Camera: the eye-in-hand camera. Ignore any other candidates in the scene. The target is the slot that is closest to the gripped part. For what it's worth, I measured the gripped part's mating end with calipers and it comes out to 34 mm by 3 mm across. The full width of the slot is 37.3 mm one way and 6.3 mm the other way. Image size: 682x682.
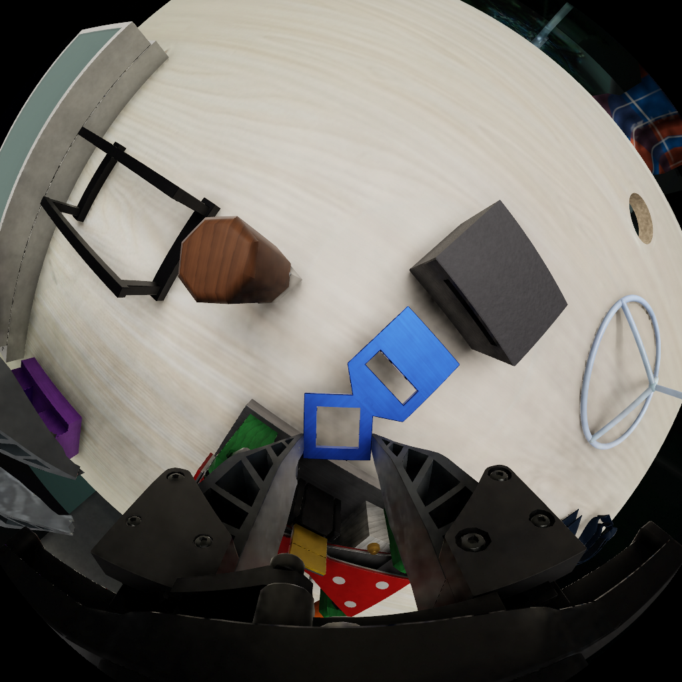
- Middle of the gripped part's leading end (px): (434,335)
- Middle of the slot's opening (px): (471,313)
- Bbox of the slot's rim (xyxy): [443, 279, 497, 346]
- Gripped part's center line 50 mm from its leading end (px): (348,418)
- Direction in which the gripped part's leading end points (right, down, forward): [0.73, -0.68, 0.04]
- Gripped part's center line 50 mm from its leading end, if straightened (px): (346,412)
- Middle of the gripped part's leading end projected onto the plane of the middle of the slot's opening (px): (464,307)

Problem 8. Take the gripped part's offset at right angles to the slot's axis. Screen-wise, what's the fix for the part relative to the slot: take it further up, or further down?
Take it further down on the screen.

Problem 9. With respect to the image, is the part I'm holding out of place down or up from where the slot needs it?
up

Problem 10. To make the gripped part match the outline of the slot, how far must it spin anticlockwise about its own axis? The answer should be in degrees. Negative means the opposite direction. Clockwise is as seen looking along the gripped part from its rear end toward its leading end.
-8

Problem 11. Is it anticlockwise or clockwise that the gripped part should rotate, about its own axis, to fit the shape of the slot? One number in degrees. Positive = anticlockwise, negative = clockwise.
-8

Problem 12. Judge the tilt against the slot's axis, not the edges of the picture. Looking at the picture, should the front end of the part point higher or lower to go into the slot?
lower

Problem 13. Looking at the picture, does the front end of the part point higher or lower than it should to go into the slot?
higher

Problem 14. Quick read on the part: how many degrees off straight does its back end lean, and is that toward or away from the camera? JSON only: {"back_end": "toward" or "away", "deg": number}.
{"back_end": "toward", "deg": 8}

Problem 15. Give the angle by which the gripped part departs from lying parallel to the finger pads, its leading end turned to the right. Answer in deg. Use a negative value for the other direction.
47

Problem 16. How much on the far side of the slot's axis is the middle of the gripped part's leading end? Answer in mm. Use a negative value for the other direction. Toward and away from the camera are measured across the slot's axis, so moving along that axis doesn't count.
2
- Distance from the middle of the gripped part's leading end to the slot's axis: 5 mm
